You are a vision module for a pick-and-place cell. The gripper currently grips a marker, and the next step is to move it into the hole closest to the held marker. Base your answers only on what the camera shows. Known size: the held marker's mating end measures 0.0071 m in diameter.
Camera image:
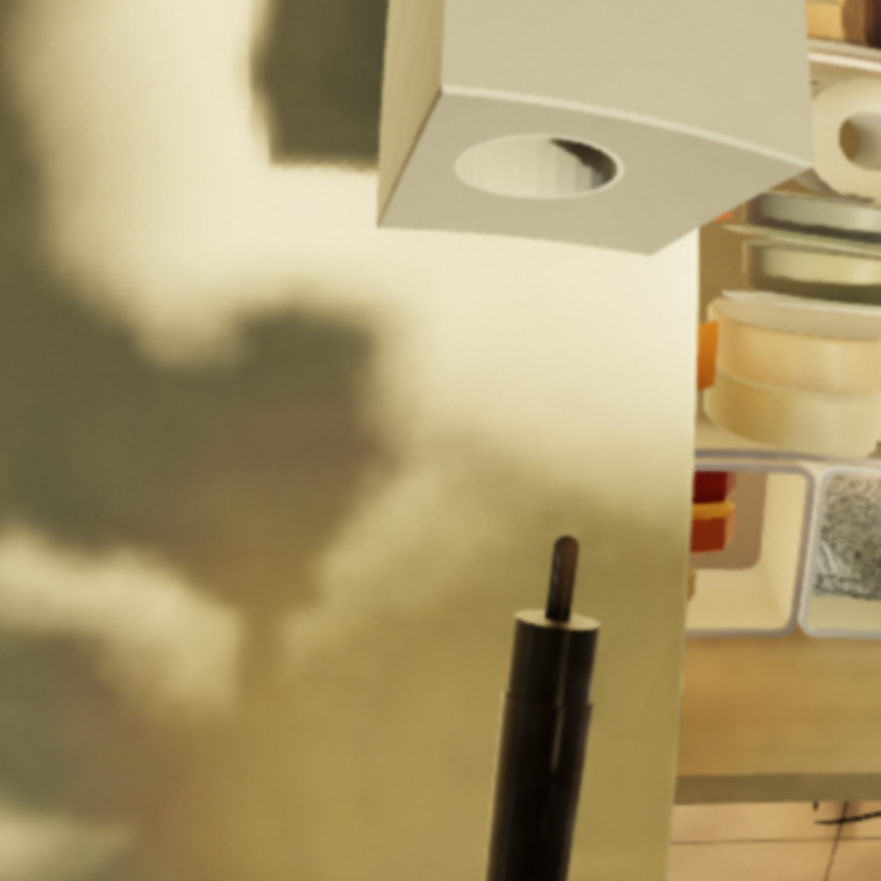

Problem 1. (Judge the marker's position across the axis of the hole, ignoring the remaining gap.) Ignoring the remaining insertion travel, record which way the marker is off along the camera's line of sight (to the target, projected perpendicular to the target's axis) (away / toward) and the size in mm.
Toward, 4.4 mm
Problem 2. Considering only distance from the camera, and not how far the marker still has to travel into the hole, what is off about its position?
It is too close to the camera
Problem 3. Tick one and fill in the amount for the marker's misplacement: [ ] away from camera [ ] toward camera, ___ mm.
Toward camera, 4.4 mm
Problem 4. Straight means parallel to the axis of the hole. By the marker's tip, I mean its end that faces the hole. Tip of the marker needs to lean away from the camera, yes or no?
Yes
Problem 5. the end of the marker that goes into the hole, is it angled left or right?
right
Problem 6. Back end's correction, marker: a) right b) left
a
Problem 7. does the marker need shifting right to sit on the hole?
no
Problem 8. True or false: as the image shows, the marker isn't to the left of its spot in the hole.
True
